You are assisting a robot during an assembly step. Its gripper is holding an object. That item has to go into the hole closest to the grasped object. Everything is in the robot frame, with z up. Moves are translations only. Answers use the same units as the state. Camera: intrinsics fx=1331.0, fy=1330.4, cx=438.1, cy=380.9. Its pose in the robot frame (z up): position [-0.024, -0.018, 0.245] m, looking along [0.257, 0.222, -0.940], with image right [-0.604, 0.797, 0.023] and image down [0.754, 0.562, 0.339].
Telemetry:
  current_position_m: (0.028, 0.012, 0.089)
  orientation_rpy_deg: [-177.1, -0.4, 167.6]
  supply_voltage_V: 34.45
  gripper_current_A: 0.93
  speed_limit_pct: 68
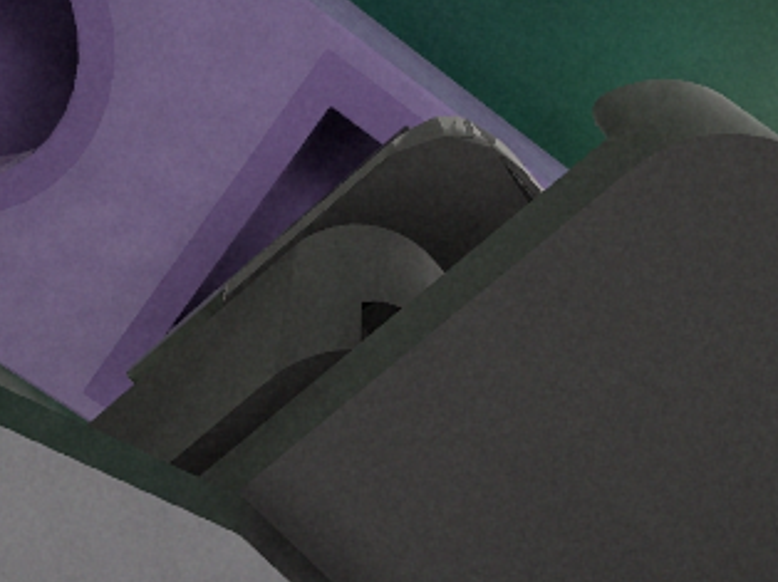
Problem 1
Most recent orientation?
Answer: [-177.1, -0.4, 167.6]
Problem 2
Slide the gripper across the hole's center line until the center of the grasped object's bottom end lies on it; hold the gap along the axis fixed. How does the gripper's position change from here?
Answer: (0.005, -0.002, 0.000)
